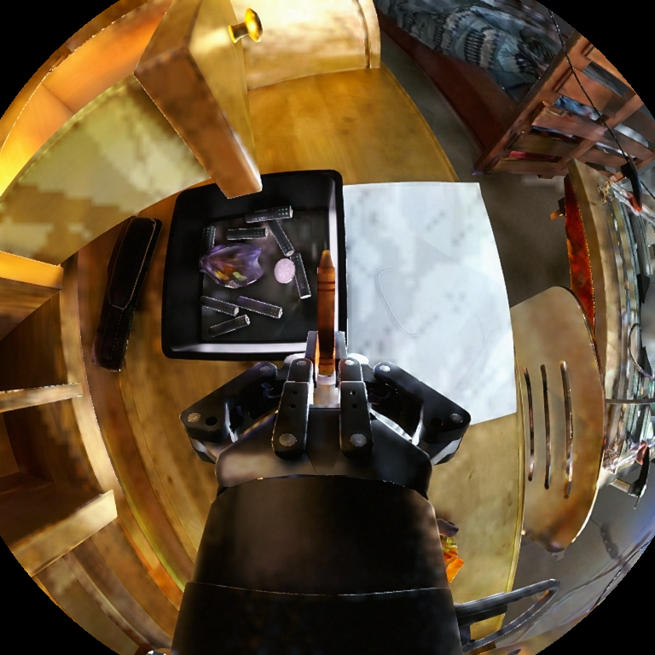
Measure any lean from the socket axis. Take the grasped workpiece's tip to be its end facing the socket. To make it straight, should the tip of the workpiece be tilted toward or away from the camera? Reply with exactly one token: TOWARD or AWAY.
AWAY

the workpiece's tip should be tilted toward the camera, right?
no

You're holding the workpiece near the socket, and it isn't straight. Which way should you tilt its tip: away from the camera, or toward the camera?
away

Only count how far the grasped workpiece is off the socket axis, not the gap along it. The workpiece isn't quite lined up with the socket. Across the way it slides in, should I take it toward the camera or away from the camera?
away
